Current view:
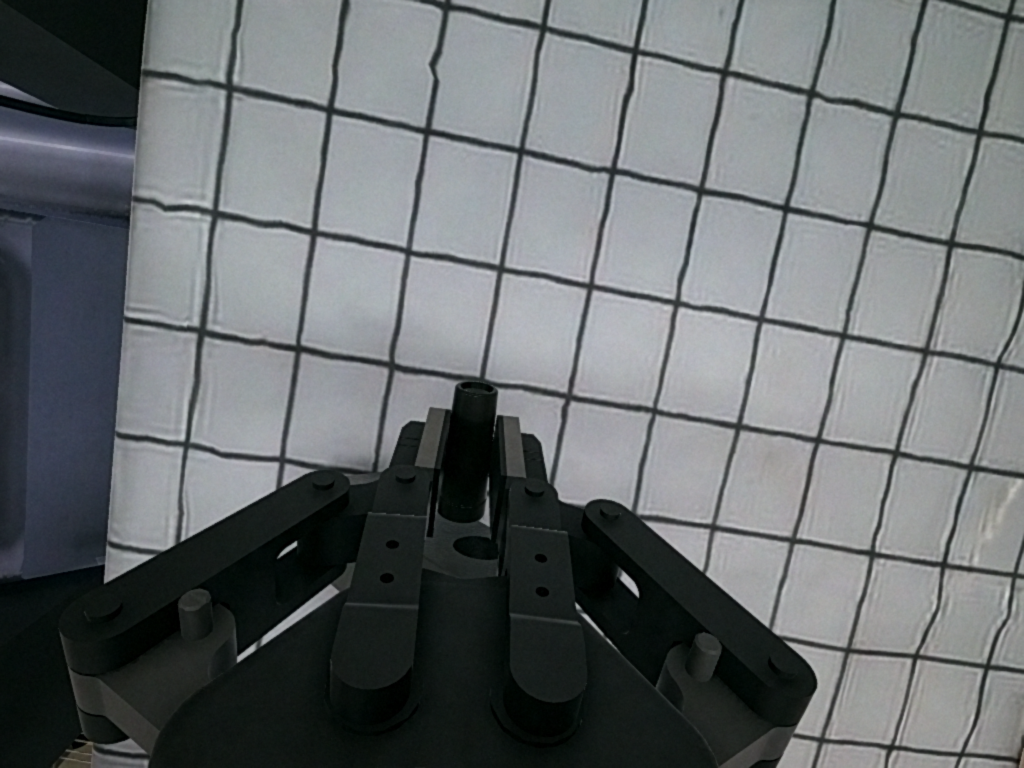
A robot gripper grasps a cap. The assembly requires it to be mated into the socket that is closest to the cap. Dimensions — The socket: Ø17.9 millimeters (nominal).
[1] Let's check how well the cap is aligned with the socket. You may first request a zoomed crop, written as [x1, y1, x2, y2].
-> [340, 370, 620, 650]
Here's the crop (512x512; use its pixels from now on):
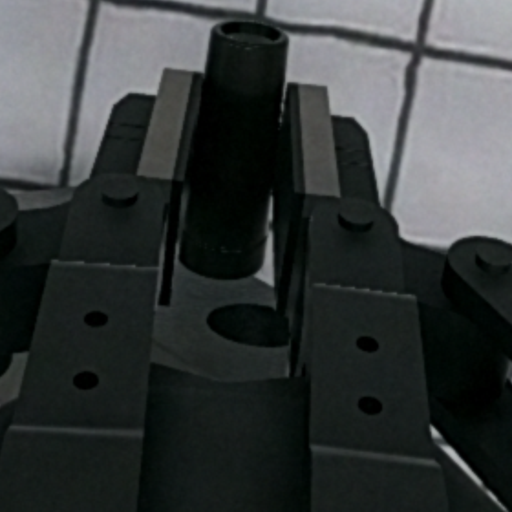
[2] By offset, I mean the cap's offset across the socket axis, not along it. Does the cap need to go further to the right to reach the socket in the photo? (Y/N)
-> Y
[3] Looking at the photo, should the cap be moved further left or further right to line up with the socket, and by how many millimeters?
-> Further right, 8.1 mm
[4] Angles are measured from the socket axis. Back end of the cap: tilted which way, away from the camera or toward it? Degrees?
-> Toward the camera, 10°
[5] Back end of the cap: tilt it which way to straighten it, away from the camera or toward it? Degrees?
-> Away from the camera, 10°
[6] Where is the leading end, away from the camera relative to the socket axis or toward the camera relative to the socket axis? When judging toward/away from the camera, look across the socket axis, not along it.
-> away
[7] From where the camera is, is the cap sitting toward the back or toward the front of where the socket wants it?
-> back
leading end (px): [220, 257]
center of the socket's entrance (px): [257, 324]
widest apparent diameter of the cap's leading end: 89 px
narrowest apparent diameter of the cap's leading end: 46 px
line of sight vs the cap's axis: 60°
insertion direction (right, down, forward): [-0.14, 0.98, 0.12]
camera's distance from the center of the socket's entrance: 19.2 cm
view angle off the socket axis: 67°
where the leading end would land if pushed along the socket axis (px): [215, 296]
